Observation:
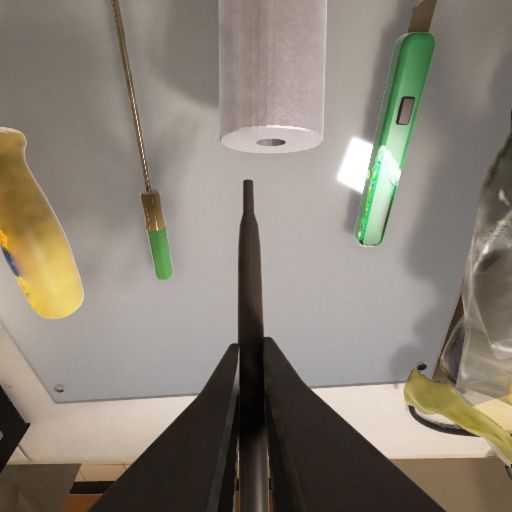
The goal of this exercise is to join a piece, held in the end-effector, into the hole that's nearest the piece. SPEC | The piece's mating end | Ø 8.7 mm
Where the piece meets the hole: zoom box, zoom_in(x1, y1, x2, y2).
zoom_in(170, 110, 330, 270)
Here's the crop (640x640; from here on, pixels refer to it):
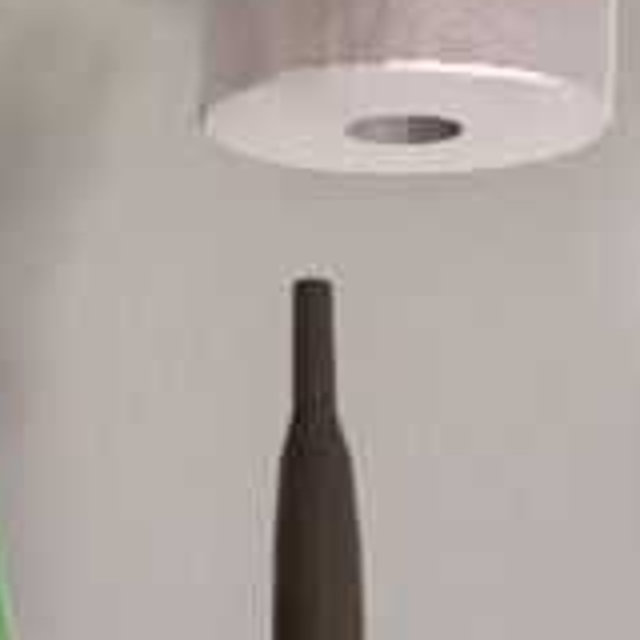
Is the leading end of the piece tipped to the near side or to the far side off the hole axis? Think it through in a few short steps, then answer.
If it were straight, the piece would be seen about 83° from end-on
It's seen about 64° from end-on
Its rear end leans 83 - 64 = 19° to the near side, so its leading end points to the far side
Answer: far side
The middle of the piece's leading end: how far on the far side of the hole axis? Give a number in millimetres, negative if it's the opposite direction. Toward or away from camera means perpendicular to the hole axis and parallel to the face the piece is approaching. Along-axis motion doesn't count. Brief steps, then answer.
Leading end at (312, 286), hole at (403, 130)
Gap along the axis ≈ 12.8 mm
Pushed straight in, it lands at (312, 150)
Its miss has a component of 20.2 px to the far side
Scale that way ≈ 2.6 px/mm
Offset = 20.2 / 2.6 = 7.8 mm
Answer: 7.8
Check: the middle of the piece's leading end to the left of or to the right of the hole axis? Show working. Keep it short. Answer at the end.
Leading end at (312, 286), hole at (403, 130)
Gap along the axis ≈ 12.8 mm
Pushed straight in, it lands at (312, 150)
Its miss has a component of 90.8 px left
Scale that way ≈ 10.79 px/mm
Offset = 90.8 / 10.79 = 8.4 mm
Answer: left
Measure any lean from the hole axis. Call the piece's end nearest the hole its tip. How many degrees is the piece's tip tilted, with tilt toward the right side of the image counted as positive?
-2°
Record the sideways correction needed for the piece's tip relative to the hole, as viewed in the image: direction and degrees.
Right, 2°
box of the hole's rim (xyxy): [345, 115, 463, 144]
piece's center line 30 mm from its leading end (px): (318, 589)
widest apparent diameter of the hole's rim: 119 px
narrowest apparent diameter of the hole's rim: 30 px
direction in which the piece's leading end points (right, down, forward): [-0.02, -0.98, 0.21]
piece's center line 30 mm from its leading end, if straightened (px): (311, 593)
